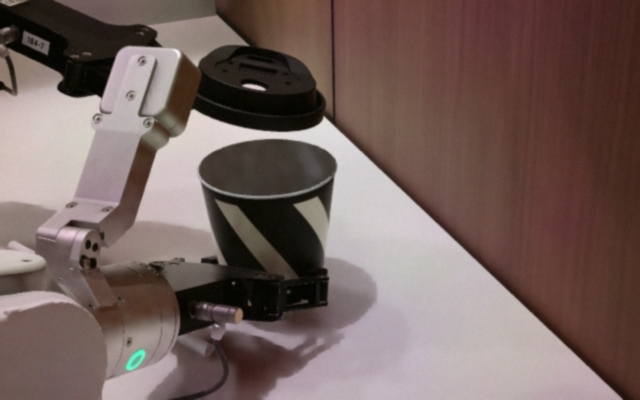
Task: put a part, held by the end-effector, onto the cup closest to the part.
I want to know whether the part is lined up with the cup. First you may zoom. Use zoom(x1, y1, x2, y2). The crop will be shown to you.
zoom(120, 0, 380, 260)
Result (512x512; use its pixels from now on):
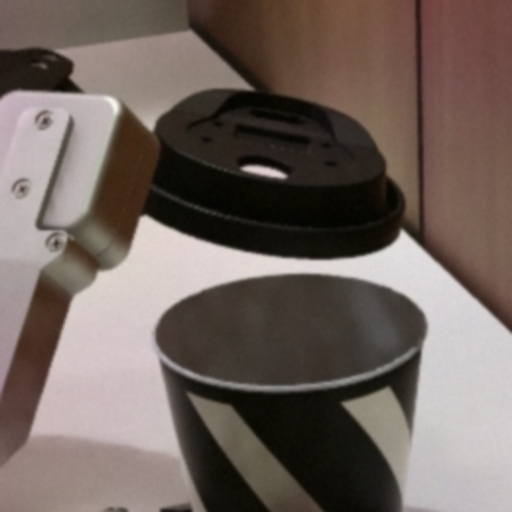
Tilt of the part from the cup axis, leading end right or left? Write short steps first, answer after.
Leading end at x=261, y=202
20 mm back along its center line: x=272, y=142
If it were straight, that would be at x=257, y=142
The difference has a component of 14.1 px right
At about 3.23 px/mm, that's 14.1 / 3.23 = 4.4 mm
Its top leans asin(4.4 / 20) = 13° that way, so its leading end points left
Answer: Left
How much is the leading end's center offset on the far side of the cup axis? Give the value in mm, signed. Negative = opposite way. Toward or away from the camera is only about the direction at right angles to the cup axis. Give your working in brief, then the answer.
Leading end at x=261, y=202, cup at x=289, y=327
Gap along the axis ≈ 39.4 mm
Pushed straight on, it lands at x=267, y=317
Its miss has a component of 11.2 px away from the camera
Scale that way ≈ 1.29 px/mm
Offset = 11.2 / 1.29 = 8.7 mm
Answer: +8.7
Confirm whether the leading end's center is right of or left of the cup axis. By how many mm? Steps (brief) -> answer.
Leading end at x=261, y=202, cup at x=289, y=327
Gap along the axis ≈ 39.4 mm
Pushed straight on, it lands at x=267, y=317
Its miss has a component of 22.1 px left
Scale that way ≈ 3.14 px/mm
Offset = 22.1 / 3.14 = 7.0 mm
Answer: 7.0 mm left
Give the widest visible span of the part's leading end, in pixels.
286
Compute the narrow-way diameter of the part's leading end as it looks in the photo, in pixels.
98
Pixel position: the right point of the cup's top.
x=428, y=320
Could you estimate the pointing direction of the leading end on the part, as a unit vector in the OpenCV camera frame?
[-0.19, 0.89, 0.41]
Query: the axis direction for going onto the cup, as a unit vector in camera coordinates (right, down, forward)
[0.02, 0.90, 0.44]
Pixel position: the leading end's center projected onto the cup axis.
x=284, y=211
